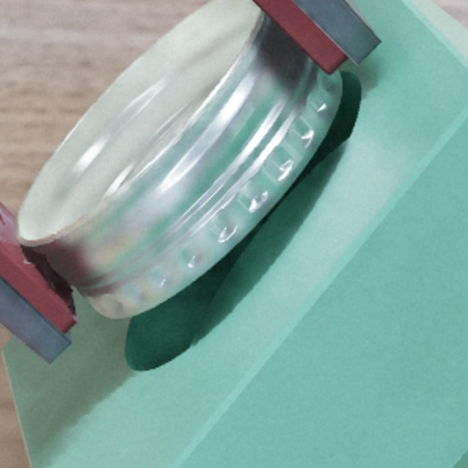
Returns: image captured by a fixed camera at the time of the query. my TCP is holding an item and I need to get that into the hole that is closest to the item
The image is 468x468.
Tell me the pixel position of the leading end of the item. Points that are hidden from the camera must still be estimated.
x=221, y=195
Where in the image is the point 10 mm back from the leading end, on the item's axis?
x=159, y=135
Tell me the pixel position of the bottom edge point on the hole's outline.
x=129, y=366
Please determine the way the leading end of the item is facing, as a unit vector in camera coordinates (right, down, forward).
[0.71, 0.65, 0.27]
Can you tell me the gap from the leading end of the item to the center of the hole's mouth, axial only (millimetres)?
2.4
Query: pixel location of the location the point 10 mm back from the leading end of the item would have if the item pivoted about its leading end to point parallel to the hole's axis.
x=152, y=143
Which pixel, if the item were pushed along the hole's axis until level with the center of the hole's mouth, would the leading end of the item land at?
x=238, y=208
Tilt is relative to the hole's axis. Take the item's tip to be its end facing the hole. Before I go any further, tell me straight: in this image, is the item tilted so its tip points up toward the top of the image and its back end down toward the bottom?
No
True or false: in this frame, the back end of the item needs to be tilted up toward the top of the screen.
False
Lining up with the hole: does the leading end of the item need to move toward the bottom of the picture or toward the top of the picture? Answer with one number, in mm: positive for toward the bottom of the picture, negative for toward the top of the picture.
1.0
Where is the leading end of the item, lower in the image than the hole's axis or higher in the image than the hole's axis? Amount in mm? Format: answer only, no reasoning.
1.0 mm higher
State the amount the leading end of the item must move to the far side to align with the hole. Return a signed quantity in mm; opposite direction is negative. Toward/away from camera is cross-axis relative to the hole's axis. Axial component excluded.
-3.9
